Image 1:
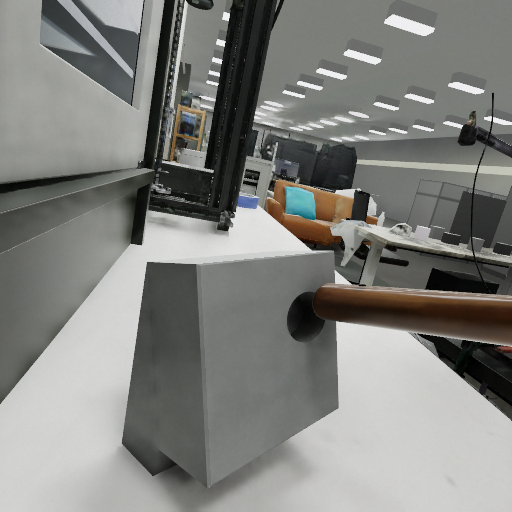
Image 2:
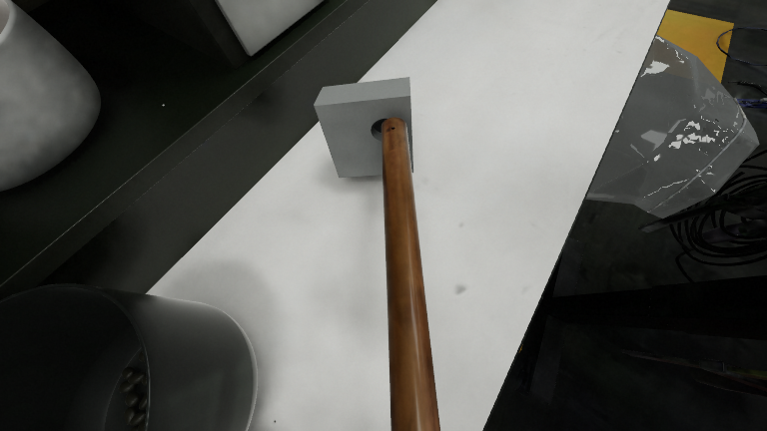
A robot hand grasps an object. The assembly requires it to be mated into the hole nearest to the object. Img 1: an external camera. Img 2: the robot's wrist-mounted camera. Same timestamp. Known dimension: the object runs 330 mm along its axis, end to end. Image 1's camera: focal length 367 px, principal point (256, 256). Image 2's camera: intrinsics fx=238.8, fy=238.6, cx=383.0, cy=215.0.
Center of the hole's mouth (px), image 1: (307, 316)

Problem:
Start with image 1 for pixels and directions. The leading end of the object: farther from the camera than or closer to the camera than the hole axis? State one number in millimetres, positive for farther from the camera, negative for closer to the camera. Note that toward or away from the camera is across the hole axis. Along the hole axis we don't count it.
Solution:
4.1

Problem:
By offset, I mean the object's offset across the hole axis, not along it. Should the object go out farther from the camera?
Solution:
No
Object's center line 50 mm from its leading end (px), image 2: (397, 174)
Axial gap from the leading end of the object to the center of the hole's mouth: 2.3 mm
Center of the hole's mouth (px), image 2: (386, 130)
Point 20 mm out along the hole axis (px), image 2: (385, 147)

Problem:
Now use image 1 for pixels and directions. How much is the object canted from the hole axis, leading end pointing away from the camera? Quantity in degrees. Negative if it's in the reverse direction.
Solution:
-3

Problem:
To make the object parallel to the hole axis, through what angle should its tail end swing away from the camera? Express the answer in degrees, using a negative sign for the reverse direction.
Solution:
-3
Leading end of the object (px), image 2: (393, 124)
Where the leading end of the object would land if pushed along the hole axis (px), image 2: (393, 123)
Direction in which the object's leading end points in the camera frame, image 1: [-0.73, -0.01, 0.69]
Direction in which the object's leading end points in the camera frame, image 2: [-0.01, -0.76, 0.65]
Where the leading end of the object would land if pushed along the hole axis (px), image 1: (316, 300)
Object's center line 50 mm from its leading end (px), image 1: (487, 318)
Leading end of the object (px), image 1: (322, 300)

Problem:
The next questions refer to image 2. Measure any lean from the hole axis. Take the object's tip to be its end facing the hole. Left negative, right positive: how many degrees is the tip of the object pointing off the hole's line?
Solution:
-3°
